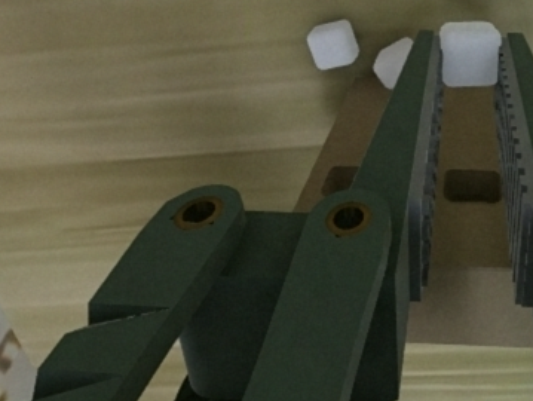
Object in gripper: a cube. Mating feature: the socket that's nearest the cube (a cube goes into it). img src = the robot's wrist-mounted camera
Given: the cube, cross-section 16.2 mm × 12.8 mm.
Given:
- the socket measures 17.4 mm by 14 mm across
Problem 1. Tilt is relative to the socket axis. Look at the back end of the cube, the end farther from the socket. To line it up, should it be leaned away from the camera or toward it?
Toward it
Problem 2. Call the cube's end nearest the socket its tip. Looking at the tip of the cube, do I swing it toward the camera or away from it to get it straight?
Away
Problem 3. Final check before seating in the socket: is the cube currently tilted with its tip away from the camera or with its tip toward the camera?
It is tilted with its tip 4° toward the camera.
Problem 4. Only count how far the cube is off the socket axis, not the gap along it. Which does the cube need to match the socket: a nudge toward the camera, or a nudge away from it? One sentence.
It needs a nudge toward the camera.
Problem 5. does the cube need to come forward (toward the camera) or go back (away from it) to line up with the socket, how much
forward, 7 mm
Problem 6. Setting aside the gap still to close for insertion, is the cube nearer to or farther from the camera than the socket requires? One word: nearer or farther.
farther
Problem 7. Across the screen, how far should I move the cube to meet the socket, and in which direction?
2 mm to the right
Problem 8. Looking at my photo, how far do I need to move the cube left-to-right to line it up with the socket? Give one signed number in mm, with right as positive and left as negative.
+2 mm
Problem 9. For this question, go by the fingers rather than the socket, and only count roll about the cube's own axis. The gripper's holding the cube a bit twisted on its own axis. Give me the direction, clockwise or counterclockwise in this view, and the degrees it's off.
Counterclockwise, 9°
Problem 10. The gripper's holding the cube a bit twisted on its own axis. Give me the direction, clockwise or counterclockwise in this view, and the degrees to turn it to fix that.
Clockwise, 9°
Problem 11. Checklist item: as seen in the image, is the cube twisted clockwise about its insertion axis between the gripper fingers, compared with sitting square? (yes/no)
No
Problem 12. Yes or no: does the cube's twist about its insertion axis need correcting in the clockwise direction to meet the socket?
Yes
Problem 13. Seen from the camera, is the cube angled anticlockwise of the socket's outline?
Yes
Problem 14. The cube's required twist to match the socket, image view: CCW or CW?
CW
